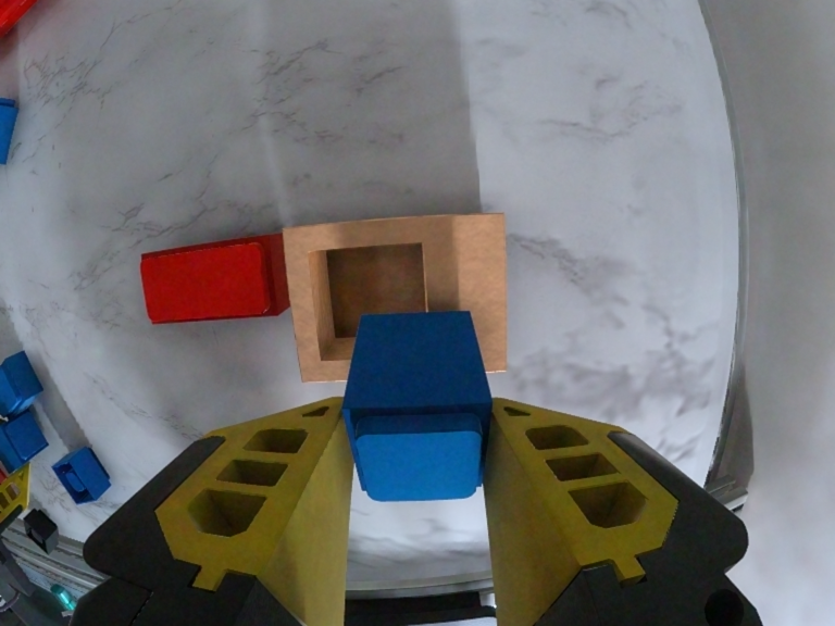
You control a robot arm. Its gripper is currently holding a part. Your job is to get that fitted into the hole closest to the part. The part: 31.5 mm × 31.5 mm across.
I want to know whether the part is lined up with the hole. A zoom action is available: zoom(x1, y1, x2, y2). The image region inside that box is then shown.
zoom(250, 160, 650, 560)
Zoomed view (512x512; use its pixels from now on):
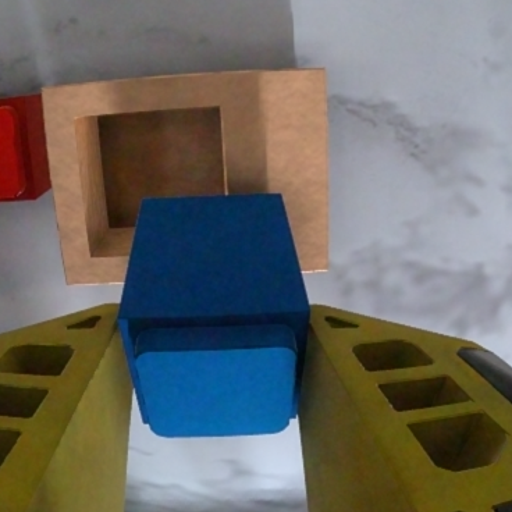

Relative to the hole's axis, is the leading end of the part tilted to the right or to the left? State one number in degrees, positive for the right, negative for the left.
-3

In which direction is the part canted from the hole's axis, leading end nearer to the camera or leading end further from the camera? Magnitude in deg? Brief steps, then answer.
If it were straight, the part would be seen about 20° from end-on
It's seen about 37° from end-on
Its tail end leans 37 - 20 = 17° further from the camera, so its leading end points nearer to the camera
So: 17° nearer

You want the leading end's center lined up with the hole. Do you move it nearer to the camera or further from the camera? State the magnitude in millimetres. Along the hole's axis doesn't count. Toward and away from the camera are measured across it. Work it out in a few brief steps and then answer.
Leading end at (214, 251), hole at (152, 184)
Gap along the axis ≈ 7.1 mm
Pushed straight in, it lands at (213, 242)
Its miss has a component of 46.2 px further from the camera
Scale that way ≈ 3.86 px/mm
Offset = 46.2 / 3.86 = 12.0 mm
So: 12.0 mm nearer

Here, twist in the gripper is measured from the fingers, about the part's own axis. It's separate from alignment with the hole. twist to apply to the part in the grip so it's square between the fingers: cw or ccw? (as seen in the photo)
cw

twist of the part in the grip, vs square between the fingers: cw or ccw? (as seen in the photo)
ccw

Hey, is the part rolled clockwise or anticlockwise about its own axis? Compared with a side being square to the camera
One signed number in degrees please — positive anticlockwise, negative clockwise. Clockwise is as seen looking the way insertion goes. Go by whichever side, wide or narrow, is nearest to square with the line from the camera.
+1

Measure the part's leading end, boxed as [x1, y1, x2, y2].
[141, 192, 281, 302]

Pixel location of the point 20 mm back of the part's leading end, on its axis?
(215, 309)

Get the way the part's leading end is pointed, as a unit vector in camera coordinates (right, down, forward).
[-0.01, -0.50, 0.86]

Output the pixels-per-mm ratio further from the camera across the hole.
4.0

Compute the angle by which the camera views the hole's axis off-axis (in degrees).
14
